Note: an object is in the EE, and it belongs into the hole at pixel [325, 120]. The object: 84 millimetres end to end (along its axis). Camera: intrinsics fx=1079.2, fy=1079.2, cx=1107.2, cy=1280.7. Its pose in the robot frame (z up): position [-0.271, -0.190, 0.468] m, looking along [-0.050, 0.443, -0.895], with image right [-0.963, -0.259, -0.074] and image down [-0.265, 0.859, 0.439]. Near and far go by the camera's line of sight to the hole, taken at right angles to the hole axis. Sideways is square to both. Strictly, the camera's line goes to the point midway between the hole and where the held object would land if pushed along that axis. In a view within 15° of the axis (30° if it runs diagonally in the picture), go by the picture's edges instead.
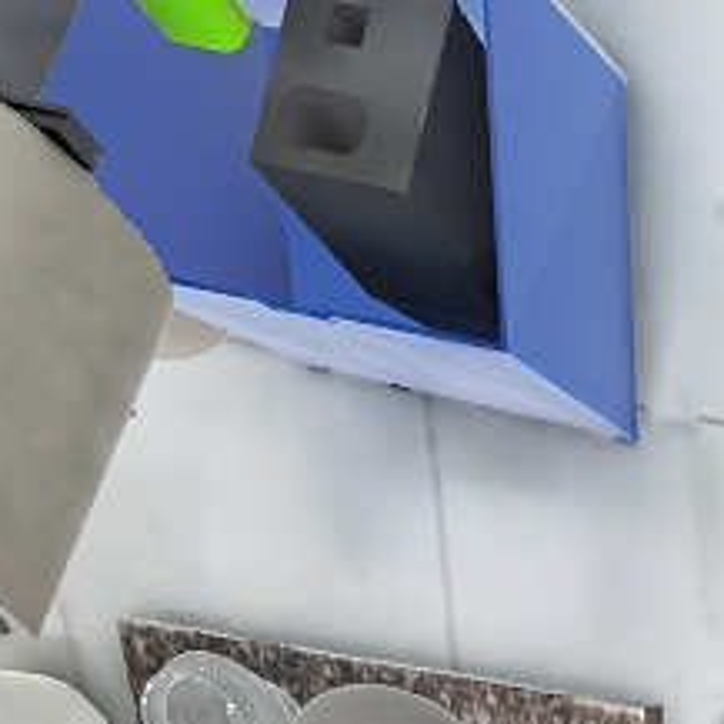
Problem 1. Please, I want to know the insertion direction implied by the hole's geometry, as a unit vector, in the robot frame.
[-0.16, 0.39, -0.91]
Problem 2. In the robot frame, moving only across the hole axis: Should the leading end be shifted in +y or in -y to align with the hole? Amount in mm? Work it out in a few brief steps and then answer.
Move right ≈ 7.5 mm, along [-0.57, -0.79, -0.24]
Move away from the camera ≈ -10.4 mm, along [0.81, -0.48, -0.35]
y: 7.5 × -0.79 + -10.4 × -0.48 = -0.9 mm
=> -y, 0.9 mm
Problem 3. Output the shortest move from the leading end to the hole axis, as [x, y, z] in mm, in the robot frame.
[-12.6, -0.9, 1.8]
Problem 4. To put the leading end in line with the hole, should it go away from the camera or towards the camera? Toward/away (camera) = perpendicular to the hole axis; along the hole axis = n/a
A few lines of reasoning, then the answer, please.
Leading end at (212, 27), hole at (325, 120)
Gap along the axis ≈ 21.5 mm
Pushed straight in, it lands at (284, 114)
Its miss has a component of 34.3 px away from the camera
Scale that way ≈ 3.31 px/mm
Offset = 34.3 / 3.31 = 10.4 mm
=> Towards
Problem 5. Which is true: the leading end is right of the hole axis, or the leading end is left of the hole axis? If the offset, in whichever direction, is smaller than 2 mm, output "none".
Left
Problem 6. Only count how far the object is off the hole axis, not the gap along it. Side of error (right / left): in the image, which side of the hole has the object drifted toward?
Left
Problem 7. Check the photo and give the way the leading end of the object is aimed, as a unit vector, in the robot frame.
[-0.15, 0.39, -0.91]
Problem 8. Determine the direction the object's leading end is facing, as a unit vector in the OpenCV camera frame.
[0.11, -0.02, 0.99]
